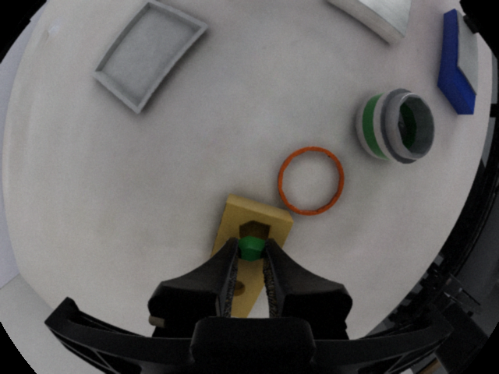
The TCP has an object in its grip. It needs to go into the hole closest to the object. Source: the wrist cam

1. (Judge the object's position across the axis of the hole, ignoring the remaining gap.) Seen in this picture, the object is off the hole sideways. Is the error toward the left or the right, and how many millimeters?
Toward the left, 2.5 mm
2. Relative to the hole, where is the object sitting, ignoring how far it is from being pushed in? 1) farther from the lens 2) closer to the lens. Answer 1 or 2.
1
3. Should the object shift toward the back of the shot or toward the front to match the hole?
Toward the front
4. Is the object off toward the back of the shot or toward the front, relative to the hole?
Toward the back
